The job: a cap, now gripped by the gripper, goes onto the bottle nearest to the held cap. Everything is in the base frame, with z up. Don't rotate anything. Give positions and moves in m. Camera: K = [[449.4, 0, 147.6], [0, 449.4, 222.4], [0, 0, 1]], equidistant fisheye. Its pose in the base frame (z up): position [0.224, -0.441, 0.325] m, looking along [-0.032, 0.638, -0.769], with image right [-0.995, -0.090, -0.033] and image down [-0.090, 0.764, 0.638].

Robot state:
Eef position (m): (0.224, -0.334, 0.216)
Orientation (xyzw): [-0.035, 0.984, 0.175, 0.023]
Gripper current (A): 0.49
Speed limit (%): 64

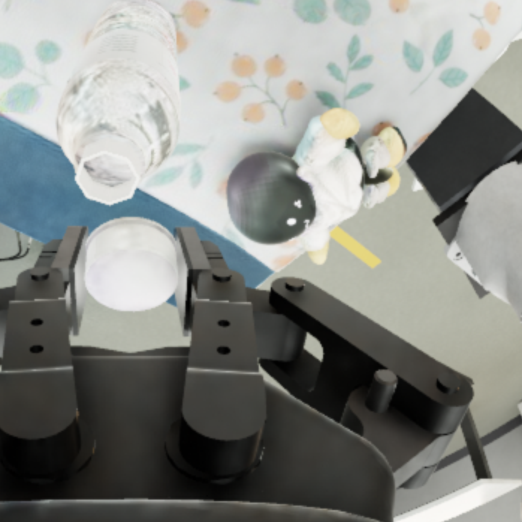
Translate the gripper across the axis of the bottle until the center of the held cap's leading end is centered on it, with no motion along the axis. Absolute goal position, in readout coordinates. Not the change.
(0.236, -0.339, 0.216)
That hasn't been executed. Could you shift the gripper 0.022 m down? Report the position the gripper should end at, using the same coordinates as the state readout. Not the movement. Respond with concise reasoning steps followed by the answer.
Now at (0.224, -0.334, 0.216)
Move by (0.000, 0.000, -0.022)
x: 0.224 + 0.000 = 0.224
y: -0.334 + 0.000 = -0.334
z: 0.216 - 0.022 = 0.194
So: (0.224, -0.334, 0.194)
